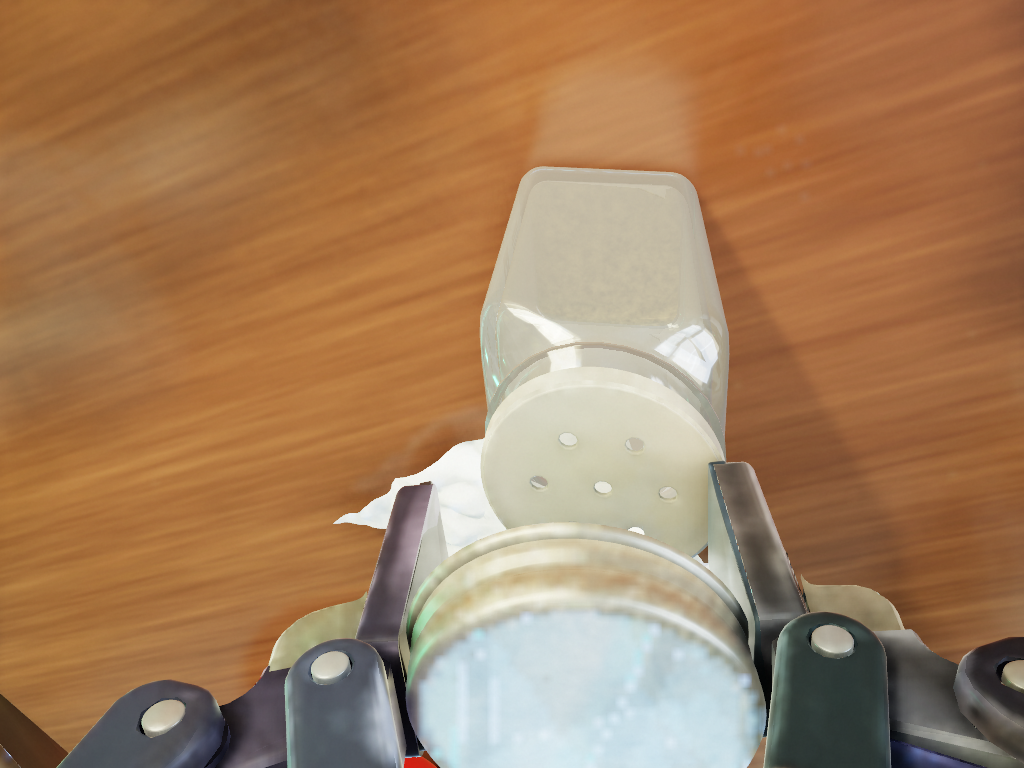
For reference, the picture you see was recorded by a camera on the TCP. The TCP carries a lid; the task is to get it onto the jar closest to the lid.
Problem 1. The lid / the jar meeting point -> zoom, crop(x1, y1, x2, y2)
crop(370, 178, 960, 768)
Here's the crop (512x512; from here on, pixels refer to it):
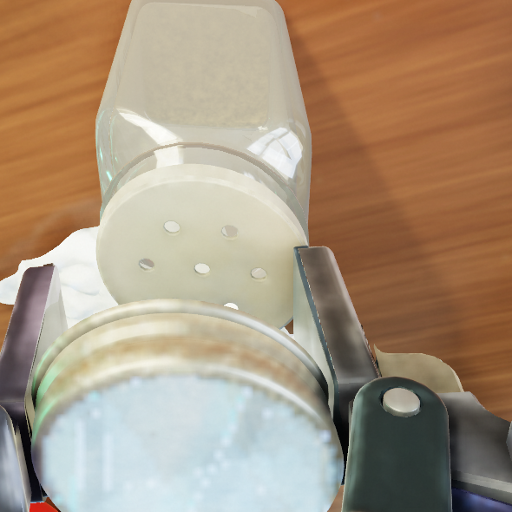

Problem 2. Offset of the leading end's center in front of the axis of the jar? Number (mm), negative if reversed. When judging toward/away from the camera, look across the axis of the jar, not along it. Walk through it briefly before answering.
Leading end at (181, 408), jar at (203, 269)
Gap along the axis ≈ 33.9 mm
Pushed straight on, it lands at (192, 267)
Its miss has a component of 1.0 px toward the viewer
Scale that way ≈ 4.03 px/mm
Offset = 1.0 / 4.03 = 0.2 mm
Final answer: 0.2

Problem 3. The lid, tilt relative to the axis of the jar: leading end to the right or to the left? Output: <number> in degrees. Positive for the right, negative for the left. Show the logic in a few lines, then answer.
Leading end at (181, 408)
10 mm back along its center line: (184, 465)
If it were straight, that would be at (177, 464)
The difference has a component of 6.6 px to the right
At about 7.0 px/mm, that's 6.6 / 7.0 = 0.9 mm
Its tail end leans asin(0.9 / 10) = 5° that way, so its leading end points to the left
Final answer: -5

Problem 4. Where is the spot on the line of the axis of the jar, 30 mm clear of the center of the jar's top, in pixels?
(196, 391)

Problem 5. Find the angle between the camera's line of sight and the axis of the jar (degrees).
40°

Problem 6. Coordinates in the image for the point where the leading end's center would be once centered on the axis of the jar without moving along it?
(194, 411)

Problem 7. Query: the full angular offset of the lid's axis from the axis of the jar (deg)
5°
